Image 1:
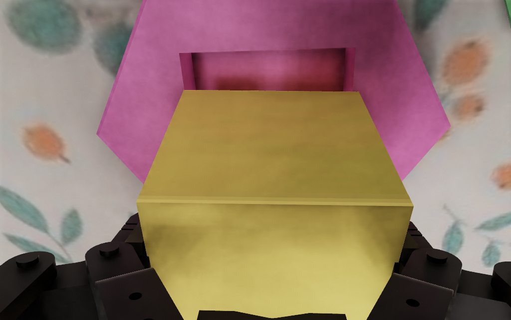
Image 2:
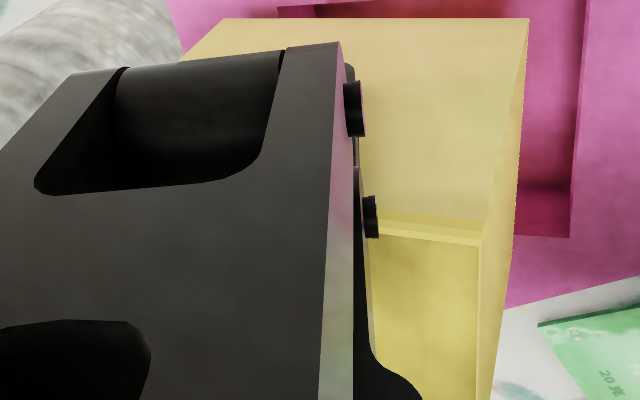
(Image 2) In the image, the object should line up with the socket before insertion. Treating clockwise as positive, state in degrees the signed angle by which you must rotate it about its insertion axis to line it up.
-2°
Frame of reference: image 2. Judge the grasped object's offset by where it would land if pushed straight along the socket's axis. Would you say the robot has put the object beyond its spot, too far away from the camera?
Yes
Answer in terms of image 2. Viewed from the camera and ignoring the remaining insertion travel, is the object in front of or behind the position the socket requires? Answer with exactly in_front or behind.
behind
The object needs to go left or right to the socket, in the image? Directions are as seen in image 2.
Right
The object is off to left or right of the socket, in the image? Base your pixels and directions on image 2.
Left
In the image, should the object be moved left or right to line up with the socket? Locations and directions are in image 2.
Right
